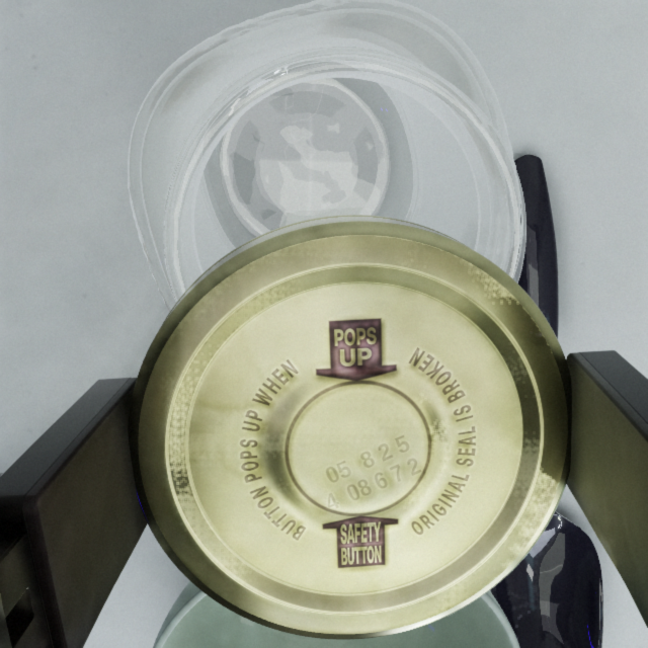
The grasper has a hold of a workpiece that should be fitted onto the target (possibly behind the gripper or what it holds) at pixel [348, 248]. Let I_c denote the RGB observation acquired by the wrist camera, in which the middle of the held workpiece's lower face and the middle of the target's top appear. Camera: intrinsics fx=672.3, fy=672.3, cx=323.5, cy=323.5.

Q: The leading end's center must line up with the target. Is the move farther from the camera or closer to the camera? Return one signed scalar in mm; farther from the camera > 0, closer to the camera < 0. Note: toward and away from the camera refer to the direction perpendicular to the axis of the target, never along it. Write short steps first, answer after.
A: Leading end at (350, 424), target at (348, 248)
Gap along the axis ≈ 8.1 mm
Pushed straight on, it lands at (345, 403)
Its miss has a component of 146.9 px farther from the camera
Scale that way ≈ 5.74 px/mm
Offset = 146.9 / 5.74 = 25.6 mm
Answer: -25.6
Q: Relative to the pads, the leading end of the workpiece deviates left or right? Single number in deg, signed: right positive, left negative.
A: -7
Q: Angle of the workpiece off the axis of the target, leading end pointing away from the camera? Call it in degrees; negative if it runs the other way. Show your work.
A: If it were straight, the workpiece would be seen about 27° from end-on
It's seen about 24° from end-on
Its back end leans 27 - 24 = 3° closer to the camera, so its leading end points farther from the camera
Answer: 3
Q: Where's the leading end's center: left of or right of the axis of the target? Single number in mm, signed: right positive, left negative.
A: -8.3
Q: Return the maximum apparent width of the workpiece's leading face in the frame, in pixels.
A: 417 px
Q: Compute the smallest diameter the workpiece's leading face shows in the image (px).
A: 386 px
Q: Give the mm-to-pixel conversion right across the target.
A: 6.3
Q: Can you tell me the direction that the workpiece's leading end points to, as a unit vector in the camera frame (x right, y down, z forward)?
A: [-0.06, -0.25, 0.97]
